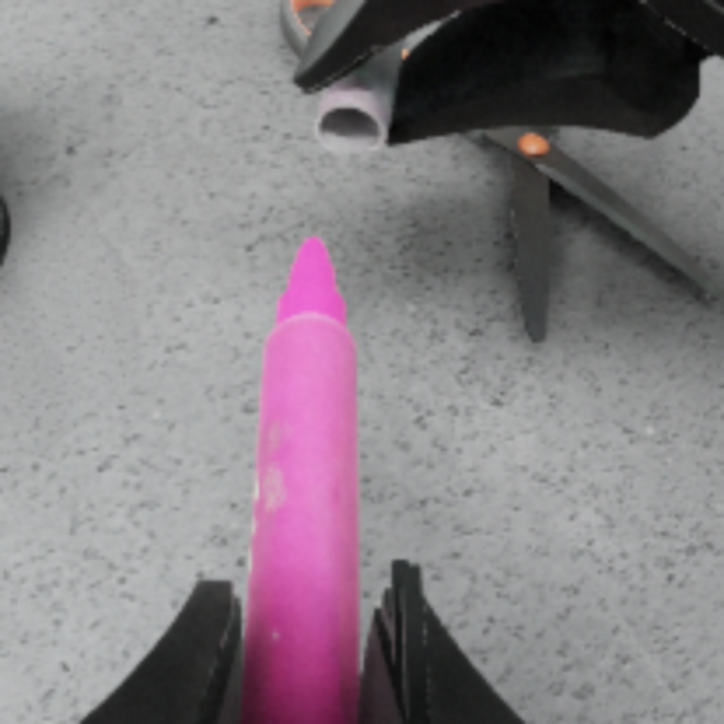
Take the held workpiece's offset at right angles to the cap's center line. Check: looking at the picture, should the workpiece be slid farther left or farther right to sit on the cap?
Farther right
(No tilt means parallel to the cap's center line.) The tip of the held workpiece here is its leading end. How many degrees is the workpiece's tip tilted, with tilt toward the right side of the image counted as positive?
-8°
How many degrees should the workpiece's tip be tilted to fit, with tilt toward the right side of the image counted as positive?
8°
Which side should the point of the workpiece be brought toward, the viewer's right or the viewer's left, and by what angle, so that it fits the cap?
The viewer's right, 8°
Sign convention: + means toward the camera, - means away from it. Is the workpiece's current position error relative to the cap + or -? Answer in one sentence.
The error is +.
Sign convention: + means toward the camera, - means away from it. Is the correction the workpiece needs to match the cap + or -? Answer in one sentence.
The correction is -.
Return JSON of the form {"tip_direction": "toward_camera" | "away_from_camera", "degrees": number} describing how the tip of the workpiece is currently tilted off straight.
{"tip_direction": "away_from_camera", "degrees": 8}
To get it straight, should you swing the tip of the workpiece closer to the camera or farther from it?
closer
